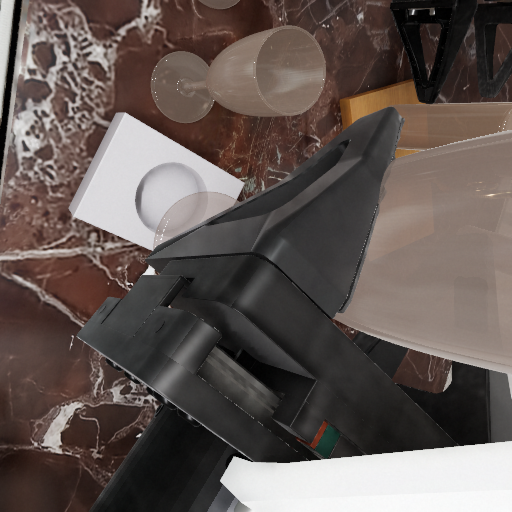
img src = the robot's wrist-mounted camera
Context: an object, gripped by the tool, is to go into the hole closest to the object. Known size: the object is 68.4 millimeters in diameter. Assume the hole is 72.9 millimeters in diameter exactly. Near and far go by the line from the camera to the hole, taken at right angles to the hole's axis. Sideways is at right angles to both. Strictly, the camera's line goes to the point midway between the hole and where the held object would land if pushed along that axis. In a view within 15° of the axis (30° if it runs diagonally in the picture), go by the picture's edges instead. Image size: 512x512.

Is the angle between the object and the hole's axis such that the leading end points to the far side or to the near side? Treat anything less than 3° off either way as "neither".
far side
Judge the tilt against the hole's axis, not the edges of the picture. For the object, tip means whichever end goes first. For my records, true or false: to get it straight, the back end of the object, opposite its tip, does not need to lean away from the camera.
False
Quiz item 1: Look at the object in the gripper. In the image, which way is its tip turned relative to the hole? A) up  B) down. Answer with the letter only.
B
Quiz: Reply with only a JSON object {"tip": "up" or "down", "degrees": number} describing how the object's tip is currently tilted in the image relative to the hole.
{"tip": "down", "degrees": 12}
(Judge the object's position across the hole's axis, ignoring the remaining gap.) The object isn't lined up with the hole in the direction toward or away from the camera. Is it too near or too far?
Too near
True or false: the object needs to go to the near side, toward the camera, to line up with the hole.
False
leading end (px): [210, 249]
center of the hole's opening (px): [172, 200]
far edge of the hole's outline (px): [202, 218]
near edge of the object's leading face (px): [159, 221]
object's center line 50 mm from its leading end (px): [246, 250]
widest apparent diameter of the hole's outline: 75 px
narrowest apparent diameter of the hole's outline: 72 px
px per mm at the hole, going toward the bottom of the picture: 1.0
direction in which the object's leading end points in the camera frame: [-0.45, -0.02, 0.89]
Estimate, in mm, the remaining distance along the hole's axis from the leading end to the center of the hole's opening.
Hard to tell from this far: probably 154 to 202 mm. A closer look would help.
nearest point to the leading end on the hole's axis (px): [261, 248]
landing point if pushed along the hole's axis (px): [137, 199]
